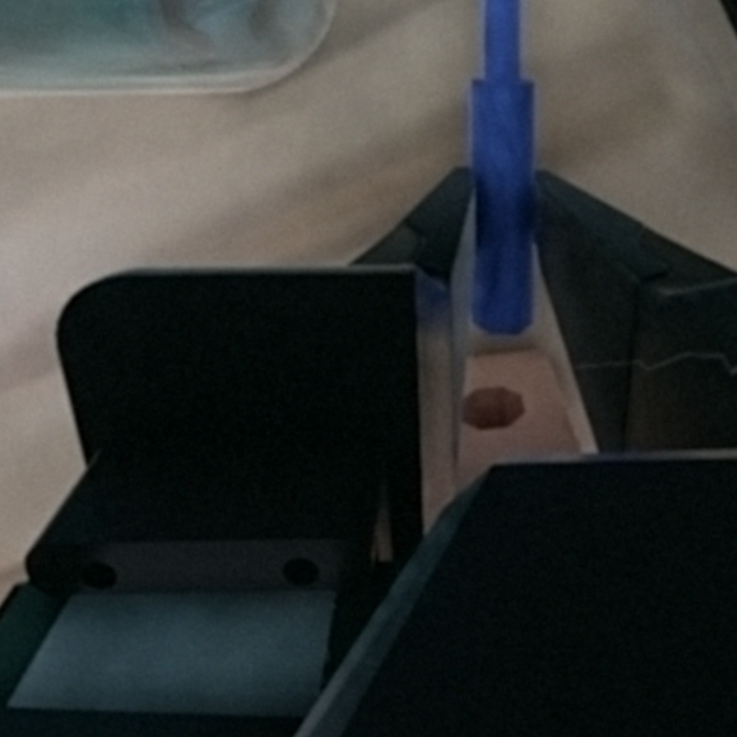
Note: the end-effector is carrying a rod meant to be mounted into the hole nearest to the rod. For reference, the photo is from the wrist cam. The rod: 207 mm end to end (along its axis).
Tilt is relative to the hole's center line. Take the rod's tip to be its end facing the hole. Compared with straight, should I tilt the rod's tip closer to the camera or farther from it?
Closer to the camera.
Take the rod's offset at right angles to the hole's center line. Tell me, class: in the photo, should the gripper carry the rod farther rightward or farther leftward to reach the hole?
It should carry it farther leftward.
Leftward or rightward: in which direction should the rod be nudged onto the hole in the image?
Leftward
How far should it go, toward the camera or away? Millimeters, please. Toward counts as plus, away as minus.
-4.0 mm
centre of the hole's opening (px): x=491, y=406
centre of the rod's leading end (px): x=501, y=316
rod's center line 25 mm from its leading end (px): x=501, y=210
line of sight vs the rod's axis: 57°
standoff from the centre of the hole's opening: 21.2 mm
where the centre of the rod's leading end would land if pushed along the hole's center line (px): x=513, y=416
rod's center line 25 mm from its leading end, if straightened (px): x=487, y=205
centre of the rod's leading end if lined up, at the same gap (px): x=479, y=311
